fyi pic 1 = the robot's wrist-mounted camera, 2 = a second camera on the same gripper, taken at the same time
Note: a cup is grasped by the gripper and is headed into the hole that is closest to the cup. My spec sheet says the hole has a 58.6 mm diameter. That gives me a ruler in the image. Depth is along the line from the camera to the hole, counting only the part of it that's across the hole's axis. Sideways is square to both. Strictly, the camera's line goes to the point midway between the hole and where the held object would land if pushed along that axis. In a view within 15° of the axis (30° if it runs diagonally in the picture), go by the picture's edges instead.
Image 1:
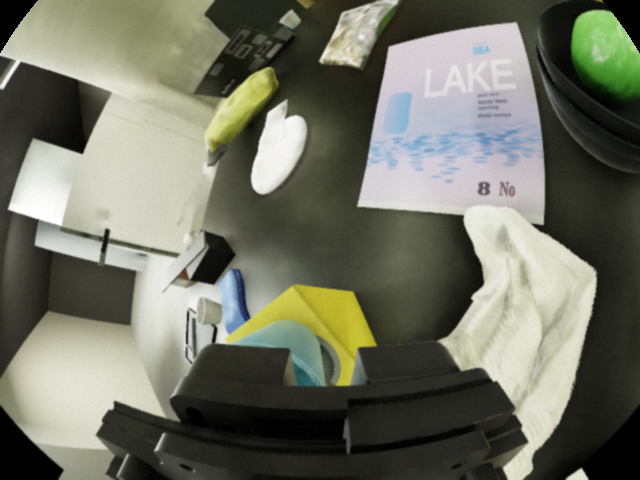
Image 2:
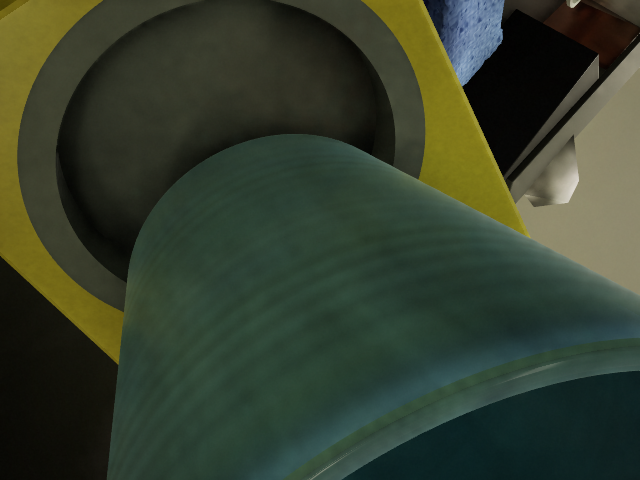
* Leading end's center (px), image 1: (288, 349)
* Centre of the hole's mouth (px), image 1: (301, 368)
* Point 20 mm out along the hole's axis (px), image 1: (297, 377)
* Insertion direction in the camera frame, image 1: [0.05, 0.10, 0.99]
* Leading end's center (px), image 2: (277, 271)
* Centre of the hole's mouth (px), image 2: (234, 168)
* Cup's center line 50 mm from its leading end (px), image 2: (379, 453)
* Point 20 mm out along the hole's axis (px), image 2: (256, 228)
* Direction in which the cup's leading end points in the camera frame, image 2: [-0.31, -0.44, 0.84]
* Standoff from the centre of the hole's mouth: 0.0030 m
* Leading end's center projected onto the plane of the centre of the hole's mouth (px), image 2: (274, 262)
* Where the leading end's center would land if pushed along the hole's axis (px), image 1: (289, 347)

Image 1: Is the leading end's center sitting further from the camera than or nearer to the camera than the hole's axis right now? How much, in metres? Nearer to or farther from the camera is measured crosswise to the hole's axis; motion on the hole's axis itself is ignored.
Nearer, 0.0144 m

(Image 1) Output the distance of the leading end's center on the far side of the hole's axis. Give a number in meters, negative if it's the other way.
-0.0144

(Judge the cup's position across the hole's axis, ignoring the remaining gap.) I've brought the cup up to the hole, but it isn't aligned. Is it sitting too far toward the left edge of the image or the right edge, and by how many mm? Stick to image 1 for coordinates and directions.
The left edge, 16.4 mm

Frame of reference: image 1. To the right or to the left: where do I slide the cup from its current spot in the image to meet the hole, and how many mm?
To the right, 16.4 mm

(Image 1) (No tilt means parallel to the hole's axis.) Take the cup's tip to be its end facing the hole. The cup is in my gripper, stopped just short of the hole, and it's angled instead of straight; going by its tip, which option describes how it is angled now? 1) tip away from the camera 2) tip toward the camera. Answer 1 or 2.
2

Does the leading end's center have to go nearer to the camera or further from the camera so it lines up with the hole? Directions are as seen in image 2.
Nearer

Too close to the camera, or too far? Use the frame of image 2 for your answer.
Too far.

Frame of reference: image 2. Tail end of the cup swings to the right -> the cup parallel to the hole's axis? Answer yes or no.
No

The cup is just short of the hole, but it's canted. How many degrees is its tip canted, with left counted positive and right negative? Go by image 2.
+5°
